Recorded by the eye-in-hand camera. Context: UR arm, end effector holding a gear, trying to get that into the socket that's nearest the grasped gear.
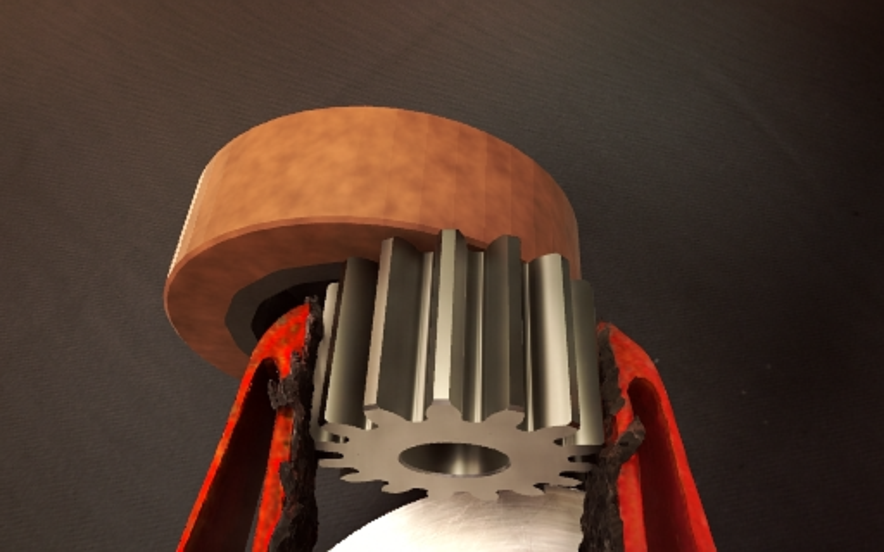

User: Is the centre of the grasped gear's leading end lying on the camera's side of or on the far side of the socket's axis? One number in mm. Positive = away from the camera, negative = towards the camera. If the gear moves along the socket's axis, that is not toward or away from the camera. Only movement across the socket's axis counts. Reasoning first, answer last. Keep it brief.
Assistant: Leading end at (459,306), socket at (376,344)
Gap along the axis ≈ 0.5 mm
Pushed straight in, it lands at (459,303)
Its miss has a component of 47.1 px towards the camera
Scale that way ≈ 2.74 px/mm
Offset = 47.1 / 2.74 = 17.2 mm
=> -17.2
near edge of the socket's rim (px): (375,279)
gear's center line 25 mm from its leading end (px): (454,460)
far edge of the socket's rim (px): (377,391)
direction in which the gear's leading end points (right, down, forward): [0.04, -0.84, 0.54]
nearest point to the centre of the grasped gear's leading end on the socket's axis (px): (376,346)
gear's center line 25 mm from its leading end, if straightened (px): (452,460)
